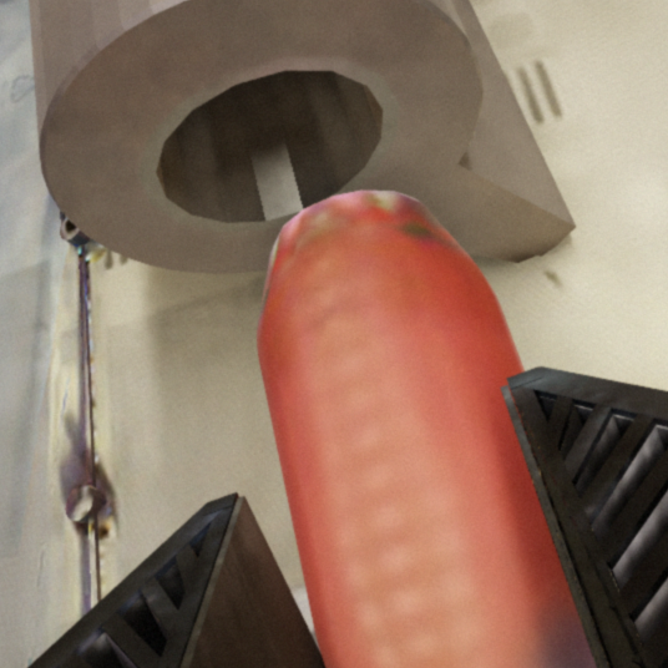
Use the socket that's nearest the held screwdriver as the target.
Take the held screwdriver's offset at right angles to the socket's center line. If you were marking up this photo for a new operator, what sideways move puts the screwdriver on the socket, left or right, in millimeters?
Left, 4.7 mm
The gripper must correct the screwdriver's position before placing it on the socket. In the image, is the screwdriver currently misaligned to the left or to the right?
To the right
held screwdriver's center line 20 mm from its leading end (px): x=396, y=409
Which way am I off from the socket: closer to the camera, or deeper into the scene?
Closer to the camera.
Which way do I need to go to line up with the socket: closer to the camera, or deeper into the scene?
Deeper into the scene.
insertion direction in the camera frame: [-0.25, -0.81, 0.53]
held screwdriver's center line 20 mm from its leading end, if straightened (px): x=393, y=404
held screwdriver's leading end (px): x=339, y=221
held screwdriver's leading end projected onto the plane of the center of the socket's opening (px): x=315, y=138
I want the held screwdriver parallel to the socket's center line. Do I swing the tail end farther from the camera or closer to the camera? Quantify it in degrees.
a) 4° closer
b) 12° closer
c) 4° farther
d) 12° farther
a
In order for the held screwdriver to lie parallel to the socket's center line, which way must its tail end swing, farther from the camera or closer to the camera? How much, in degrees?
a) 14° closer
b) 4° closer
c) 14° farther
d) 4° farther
b
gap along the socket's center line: 11.0 mm
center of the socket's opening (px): x=274, y=153
